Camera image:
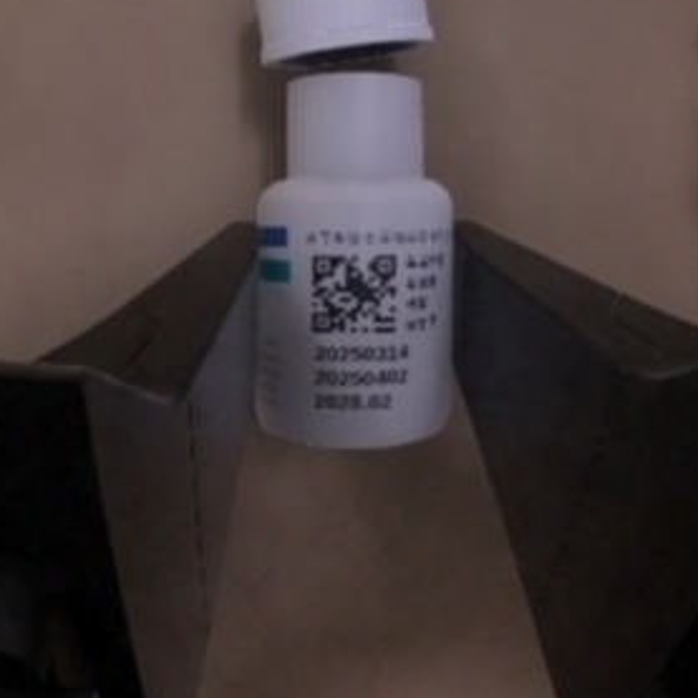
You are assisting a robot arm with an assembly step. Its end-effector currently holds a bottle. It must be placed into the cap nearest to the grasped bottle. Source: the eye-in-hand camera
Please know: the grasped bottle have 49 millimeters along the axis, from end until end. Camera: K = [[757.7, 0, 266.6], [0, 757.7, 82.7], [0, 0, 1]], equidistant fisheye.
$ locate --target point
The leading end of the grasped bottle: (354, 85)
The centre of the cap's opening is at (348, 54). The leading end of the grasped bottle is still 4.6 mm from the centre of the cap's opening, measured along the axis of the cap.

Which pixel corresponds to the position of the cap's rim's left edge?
(275, 64)

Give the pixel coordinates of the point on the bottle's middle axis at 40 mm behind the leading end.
(353, 369)

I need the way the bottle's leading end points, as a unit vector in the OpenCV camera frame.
[0.01, -0.98, 0.19]

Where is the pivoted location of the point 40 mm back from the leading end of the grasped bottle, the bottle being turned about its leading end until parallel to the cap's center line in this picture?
(388, 358)

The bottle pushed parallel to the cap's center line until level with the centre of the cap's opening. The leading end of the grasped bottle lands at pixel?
(349, 54)

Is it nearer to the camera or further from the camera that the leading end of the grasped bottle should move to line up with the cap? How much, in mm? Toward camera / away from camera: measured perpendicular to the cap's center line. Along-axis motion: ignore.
Can't tell exactly from this view: somewhere between 4.0 mm nearer and 12.0 mm further. I'd look again from closer, or from another side.

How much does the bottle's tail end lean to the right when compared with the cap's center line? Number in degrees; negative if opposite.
-7.1

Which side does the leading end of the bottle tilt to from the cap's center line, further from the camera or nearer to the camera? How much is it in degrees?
Further, 8.0°

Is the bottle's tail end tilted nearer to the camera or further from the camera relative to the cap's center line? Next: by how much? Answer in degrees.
Nearer, 8.0°
